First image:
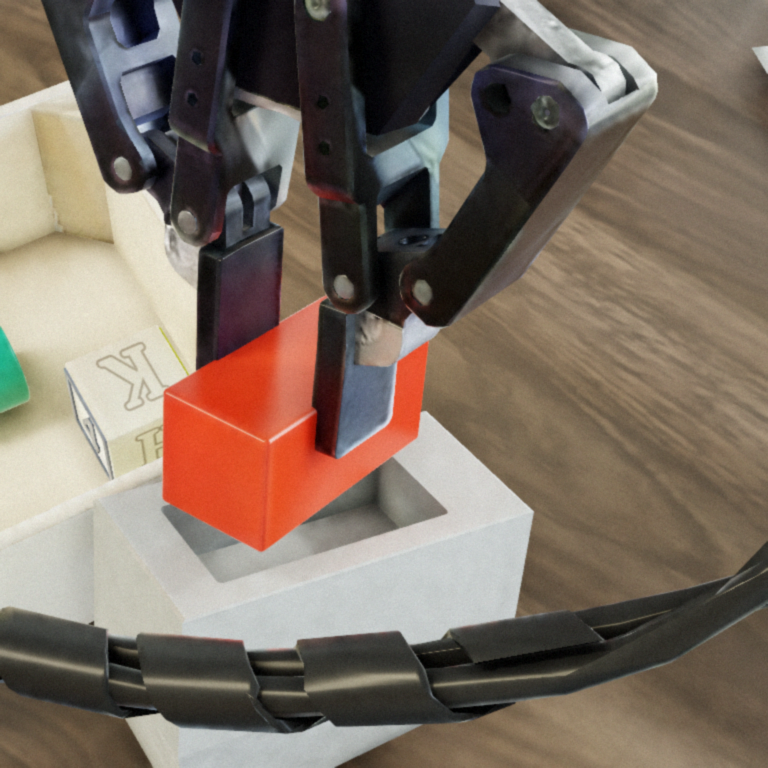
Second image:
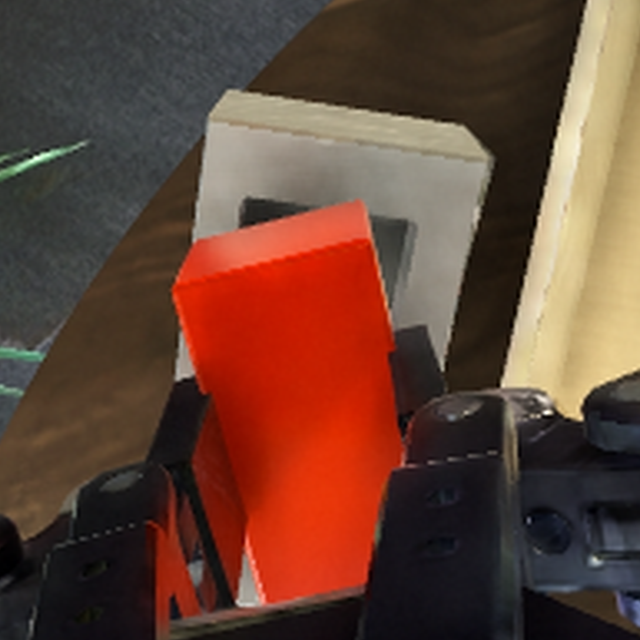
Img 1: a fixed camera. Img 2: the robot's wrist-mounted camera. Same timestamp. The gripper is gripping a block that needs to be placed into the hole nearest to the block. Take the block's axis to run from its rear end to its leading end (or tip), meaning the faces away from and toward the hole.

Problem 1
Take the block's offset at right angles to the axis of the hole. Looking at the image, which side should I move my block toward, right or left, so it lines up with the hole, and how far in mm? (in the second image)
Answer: Left, 3.0 mm

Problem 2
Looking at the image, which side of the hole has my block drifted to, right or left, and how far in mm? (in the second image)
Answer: Right, 3.0 mm

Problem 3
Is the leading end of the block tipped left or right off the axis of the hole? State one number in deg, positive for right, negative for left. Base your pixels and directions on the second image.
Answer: 0

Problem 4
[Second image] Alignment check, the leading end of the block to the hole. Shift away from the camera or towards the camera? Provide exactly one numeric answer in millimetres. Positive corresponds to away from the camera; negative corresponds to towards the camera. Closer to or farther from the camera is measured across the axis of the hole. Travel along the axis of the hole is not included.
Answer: 1.9

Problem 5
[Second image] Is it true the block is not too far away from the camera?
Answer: Yes

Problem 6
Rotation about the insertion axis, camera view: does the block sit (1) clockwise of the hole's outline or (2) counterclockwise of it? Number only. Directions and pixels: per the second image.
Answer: 2

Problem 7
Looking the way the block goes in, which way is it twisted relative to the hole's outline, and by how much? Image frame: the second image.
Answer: Counterclockwise, 23°

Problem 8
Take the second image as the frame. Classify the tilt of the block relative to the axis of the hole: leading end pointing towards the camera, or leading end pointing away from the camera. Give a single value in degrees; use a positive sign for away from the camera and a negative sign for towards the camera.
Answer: 0
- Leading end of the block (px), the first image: (294, 469)
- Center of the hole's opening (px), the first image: (305, 510)
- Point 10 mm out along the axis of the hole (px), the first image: (308, 475)
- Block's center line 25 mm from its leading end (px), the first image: (301, 378)
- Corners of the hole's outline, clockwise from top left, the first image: (158, 507), (382, 445), (449, 513), (218, 584)
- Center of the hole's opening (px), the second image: (302, 375)
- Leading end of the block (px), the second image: (318, 386)
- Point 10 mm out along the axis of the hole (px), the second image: (300, 394)
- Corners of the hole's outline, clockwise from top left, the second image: (242, 194), (419, 222), (356, 536), (197, 511)
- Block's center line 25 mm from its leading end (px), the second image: (315, 443)
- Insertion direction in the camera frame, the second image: [0.07, -0.37, 0.93]
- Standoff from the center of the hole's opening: 10.8 mm
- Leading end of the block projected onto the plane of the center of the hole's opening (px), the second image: (318, 365)
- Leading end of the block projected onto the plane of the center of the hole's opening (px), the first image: (292, 506)
